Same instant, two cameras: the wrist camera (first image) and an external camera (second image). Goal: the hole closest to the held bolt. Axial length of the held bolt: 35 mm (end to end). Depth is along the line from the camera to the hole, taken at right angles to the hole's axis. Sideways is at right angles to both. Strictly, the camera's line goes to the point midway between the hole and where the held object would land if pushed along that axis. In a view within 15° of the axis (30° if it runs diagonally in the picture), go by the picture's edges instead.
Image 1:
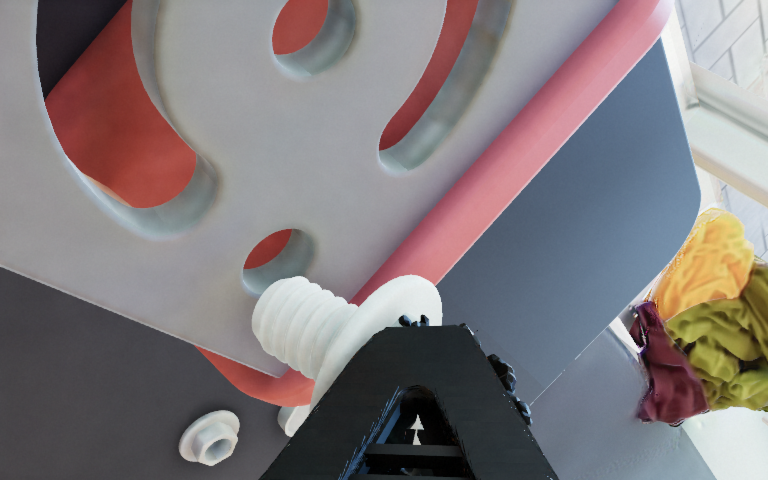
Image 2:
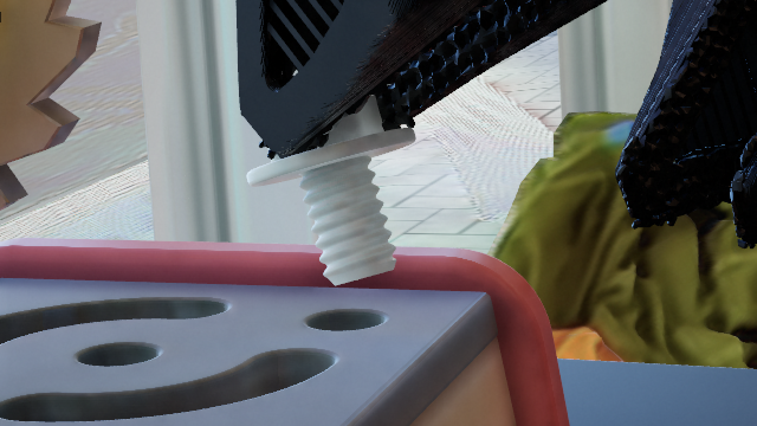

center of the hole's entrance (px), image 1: [279, 263]
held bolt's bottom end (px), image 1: [276, 308]
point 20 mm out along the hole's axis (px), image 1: [334, 326]
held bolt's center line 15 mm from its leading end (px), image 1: [338, 344]
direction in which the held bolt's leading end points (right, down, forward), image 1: [-0.79, -0.38, 0.48]
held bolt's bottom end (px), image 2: [364, 277]
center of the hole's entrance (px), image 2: [346, 320]
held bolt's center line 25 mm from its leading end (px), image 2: [331, 154]
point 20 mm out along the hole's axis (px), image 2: [339, 221]
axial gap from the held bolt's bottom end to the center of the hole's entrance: 9.5 mm
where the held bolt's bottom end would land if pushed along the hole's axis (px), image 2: [367, 324]
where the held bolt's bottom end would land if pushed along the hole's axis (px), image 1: [252, 279]
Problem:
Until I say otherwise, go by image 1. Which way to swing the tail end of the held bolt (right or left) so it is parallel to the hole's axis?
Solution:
left
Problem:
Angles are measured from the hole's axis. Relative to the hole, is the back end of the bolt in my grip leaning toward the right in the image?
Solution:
Yes
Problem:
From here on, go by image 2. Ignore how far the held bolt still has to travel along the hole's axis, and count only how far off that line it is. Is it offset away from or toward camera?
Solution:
Toward
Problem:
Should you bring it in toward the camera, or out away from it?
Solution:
Out away from it
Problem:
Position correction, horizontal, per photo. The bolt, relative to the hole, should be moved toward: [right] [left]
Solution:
Left
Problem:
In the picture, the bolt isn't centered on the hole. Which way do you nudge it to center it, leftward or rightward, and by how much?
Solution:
Leftward, 4.2 mm
